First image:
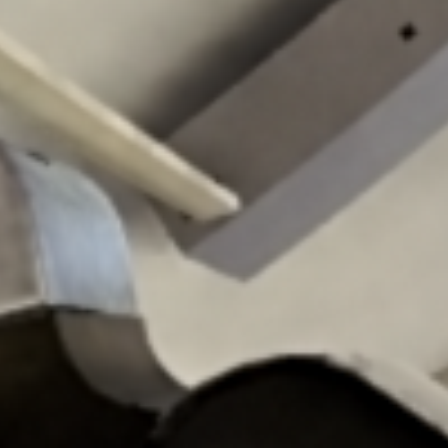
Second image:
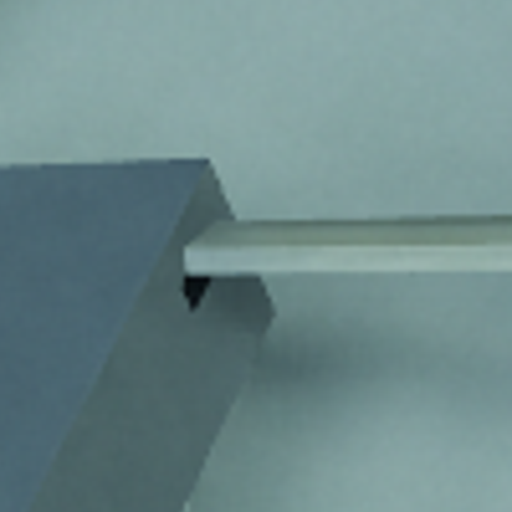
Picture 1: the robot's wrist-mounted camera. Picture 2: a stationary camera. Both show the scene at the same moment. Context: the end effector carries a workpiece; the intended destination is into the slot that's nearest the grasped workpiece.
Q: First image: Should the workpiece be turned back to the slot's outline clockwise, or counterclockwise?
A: counterclockwise
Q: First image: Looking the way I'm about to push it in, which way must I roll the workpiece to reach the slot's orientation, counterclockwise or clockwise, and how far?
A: Counterclockwise, 21°.
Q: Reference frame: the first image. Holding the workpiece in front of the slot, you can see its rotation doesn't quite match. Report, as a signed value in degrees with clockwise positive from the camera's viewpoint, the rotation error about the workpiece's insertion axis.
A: +21 degrees
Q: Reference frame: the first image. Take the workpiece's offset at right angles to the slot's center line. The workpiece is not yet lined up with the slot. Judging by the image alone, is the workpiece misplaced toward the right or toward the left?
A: Toward the right
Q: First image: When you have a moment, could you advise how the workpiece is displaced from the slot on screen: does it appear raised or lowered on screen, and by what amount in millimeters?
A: Lowered, 2.7 mm
